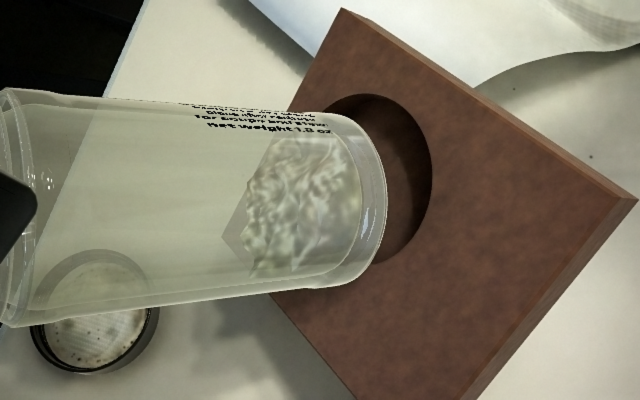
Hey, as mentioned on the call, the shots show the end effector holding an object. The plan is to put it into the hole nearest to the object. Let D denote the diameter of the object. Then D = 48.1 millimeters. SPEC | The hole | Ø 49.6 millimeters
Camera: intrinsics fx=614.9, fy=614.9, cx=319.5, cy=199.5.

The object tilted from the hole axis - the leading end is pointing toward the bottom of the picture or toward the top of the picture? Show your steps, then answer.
Leading end at (332, 199)
50 mm back along its center line: (163, 204)
If it were straight, that would be at (190, 192)
The difference has a component of 14.3 px toward the bottom of the picture
At about 4.39 px/mm, that's 14.3 / 4.39 = 3.3 mm
Its tail end leans asin(3.3 / 50) = 4° that way, so its leading end points toward the top of the picture
Answer: up
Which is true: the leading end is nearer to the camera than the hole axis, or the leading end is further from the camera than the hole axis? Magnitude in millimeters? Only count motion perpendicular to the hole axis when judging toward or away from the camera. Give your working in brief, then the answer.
Leading end at (332, 199), hole at (356, 179)
Gap along the axis ≈ 6.3 mm
Pushed straight in, it lands at (346, 200)
Its miss has a component of 8.4 px further from the camera
Scale that way ≈ 2.76 px/mm
Offset = 8.4 / 2.76 = 3.0 mm
Answer: further, 3.0 mm
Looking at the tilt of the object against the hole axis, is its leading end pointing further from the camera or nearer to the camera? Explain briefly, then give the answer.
Leading end at (332, 199)
50 mm back along its center line: (163, 204)
If it were straight, that would be at (190, 192)
The difference has a component of 30.9 px further from the camera
At about 2.7 px/mm, that's 30.9 / 2.7 = 11.4 mm
Its tail end leans asin(11.4 / 50) = 13° that way, so its leading end points nearer to the camera
Answer: nearer
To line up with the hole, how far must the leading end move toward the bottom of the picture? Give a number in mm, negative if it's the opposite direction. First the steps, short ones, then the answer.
Leading end at (332, 199), hole at (356, 179)
Gap along the axis ≈ 6.3 mm
Pushed straight in, it lands at (346, 200)
Its miss has a component of 21.1 px toward the bottom of the picture
Scale that way ≈ 3.46 px/mm
Offset = 21.1 / 3.46 = 6.1 mm
Answer: -6.1
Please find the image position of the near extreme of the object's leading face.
(390, 206)
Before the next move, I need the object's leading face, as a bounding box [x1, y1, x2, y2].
[286, 114, 390, 284]
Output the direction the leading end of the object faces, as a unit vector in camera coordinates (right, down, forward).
[0.81, -0.02, 0.59]
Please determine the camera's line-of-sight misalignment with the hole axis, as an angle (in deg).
37°
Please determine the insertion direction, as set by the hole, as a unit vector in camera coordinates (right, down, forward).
[0.64, 0.03, 0.76]
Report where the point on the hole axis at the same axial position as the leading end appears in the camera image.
(342, 178)
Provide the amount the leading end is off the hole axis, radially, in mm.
6.8 mm
